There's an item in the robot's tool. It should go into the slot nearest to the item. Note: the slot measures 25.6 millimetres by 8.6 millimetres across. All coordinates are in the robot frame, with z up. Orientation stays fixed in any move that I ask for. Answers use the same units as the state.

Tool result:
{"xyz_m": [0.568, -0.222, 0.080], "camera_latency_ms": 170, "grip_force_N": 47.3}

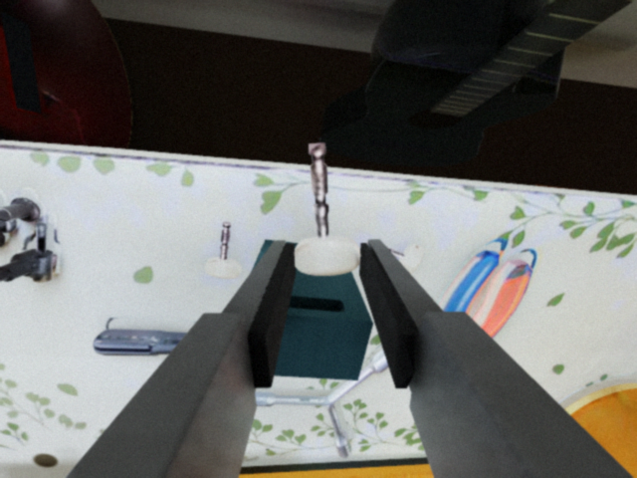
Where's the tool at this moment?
[0.568, -0.222, 0.080]

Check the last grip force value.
47.3 N
